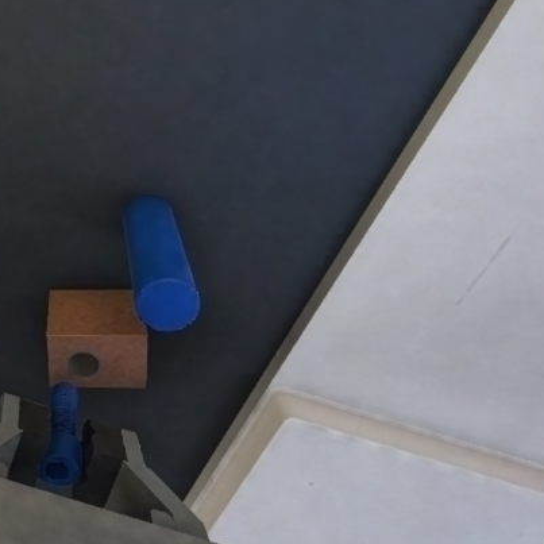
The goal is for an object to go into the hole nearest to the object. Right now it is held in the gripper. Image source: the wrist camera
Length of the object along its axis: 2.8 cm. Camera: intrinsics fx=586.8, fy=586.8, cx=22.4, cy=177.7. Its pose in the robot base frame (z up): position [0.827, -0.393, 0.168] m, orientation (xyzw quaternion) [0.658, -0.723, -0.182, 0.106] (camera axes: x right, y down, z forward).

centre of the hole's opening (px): x=83, y=364
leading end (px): x=65, y=391
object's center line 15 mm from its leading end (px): x=62, y=431
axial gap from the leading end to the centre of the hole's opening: 6.8 mm
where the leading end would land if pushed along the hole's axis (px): x=65, y=376
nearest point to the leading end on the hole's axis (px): x=83, y=379
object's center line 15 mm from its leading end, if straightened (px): x=64, y=428
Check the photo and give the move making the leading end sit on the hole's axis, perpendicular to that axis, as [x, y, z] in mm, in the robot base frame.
[4.5, -6.2, 0.0]
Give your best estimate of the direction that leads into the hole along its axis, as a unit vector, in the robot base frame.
[0.00, 0.00, -1.00]
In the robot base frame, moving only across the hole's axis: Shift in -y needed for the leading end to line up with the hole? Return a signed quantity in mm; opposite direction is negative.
6.2
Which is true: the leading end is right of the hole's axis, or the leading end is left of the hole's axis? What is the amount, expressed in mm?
5.8 mm left
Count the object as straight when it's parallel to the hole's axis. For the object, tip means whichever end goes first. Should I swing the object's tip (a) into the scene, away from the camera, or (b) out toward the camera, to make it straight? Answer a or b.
a
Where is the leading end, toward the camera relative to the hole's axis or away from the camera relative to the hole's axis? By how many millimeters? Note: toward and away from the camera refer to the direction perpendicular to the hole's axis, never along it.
5.0 mm away
